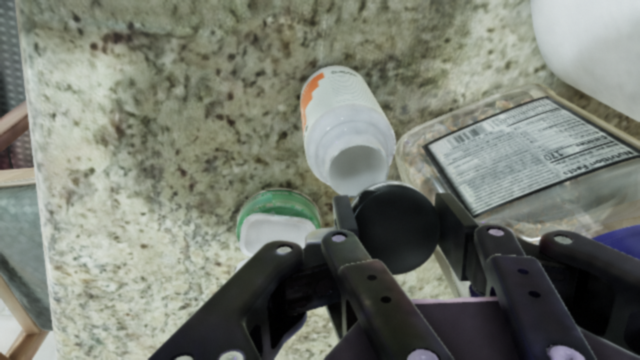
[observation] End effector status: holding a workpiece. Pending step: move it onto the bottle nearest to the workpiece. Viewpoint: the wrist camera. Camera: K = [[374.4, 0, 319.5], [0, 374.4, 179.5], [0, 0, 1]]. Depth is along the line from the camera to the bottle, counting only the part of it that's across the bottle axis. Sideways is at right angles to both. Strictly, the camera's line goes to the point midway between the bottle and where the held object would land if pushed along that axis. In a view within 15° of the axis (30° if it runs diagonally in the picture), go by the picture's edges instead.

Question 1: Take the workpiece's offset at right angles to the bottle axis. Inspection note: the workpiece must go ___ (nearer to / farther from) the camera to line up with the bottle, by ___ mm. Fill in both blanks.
Nearer to, 17 mm
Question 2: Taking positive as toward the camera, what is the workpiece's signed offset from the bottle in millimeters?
-17 mm
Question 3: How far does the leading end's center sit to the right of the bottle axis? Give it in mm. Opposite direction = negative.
6
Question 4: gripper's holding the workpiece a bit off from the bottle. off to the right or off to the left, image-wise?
to the right
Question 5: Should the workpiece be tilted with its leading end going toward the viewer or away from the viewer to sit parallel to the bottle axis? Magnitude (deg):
24 deg toward
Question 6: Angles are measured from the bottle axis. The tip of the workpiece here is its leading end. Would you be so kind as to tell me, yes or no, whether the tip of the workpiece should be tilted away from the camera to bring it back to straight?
No
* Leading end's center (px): (388, 222)
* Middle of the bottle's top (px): (357, 171)
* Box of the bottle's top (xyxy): [326, 142, 389, 197]
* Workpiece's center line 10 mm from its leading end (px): (392, 229)
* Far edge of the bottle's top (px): (366, 196)
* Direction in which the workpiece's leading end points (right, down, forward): [0.02, -0.16, 0.99]
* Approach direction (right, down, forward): [-0.08, -0.53, 0.84]
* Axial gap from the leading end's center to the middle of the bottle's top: 24 mm
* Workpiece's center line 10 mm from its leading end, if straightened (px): (394, 237)
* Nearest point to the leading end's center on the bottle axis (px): (367, 199)
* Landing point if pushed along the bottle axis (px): (377, 193)
